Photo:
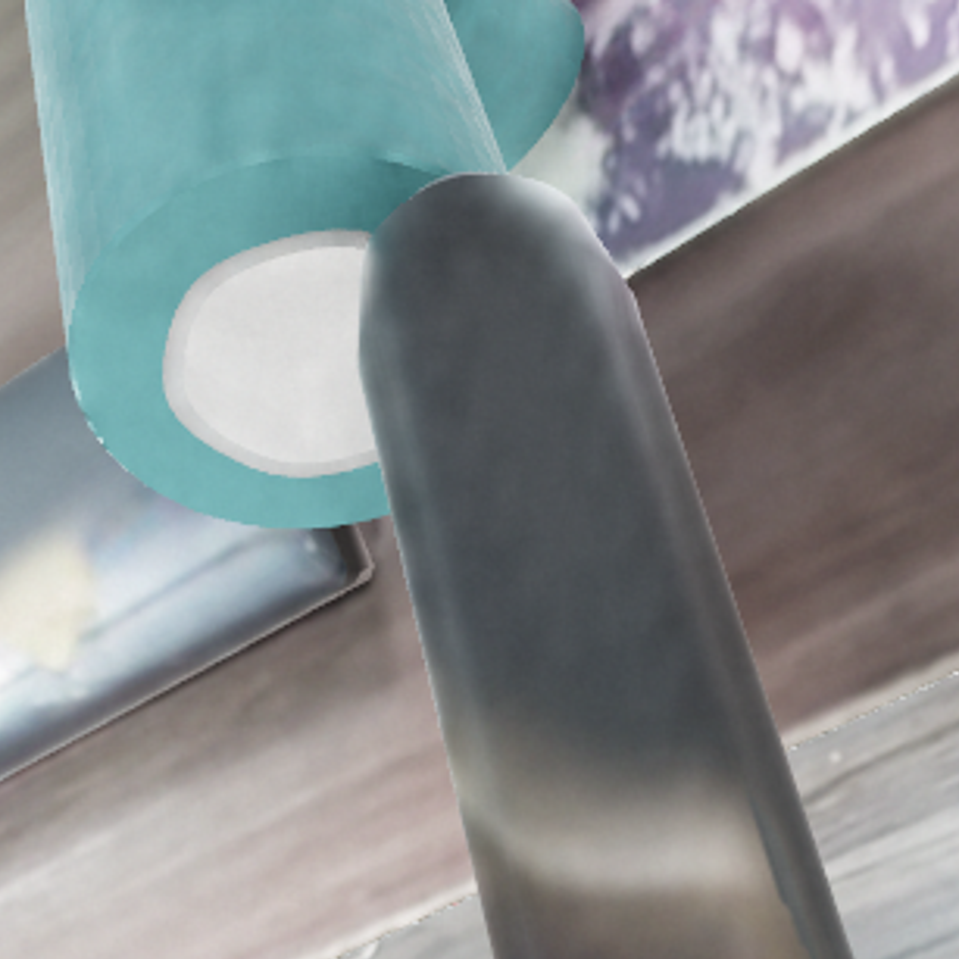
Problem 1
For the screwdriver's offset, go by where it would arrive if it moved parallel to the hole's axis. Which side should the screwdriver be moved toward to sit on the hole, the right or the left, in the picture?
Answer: left

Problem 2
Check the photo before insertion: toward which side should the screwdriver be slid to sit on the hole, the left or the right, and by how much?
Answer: The left, 12.8 mm

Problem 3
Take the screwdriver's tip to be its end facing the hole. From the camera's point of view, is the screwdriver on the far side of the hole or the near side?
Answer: The near side

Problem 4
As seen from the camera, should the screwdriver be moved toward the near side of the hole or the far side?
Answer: far

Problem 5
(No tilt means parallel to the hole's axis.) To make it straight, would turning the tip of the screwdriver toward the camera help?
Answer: No

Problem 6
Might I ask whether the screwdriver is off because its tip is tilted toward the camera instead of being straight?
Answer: Yes

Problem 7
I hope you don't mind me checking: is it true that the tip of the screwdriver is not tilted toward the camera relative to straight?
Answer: No
